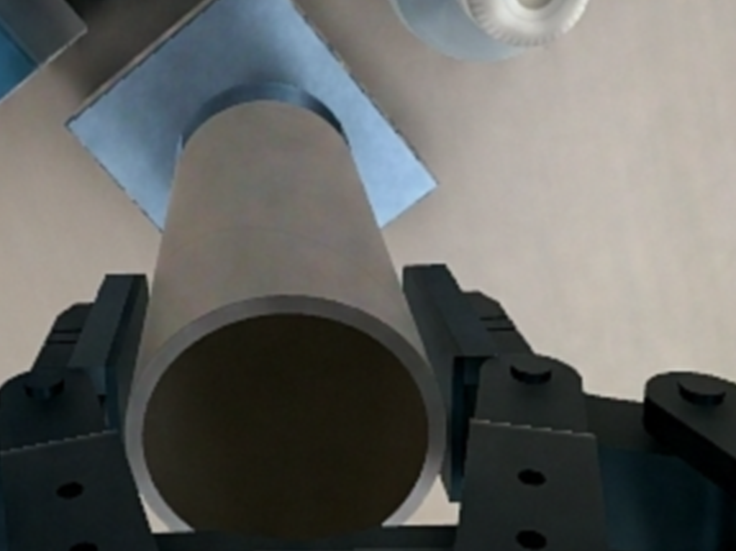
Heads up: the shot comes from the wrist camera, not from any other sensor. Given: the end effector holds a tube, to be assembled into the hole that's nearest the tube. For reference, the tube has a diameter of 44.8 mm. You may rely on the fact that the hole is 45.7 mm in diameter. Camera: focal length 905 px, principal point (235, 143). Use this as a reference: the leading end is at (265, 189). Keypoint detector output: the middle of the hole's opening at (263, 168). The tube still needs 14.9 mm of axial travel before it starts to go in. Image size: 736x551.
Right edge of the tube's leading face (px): (358, 184)
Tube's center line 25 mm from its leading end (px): (268, 230)
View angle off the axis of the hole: 17°
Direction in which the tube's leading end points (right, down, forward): [0.00, -0.31, 0.95]
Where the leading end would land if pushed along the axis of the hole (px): (264, 171)
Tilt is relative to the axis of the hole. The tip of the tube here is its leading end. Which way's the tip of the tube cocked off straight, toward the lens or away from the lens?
Toward
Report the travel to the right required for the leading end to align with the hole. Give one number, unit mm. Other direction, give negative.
-0.3
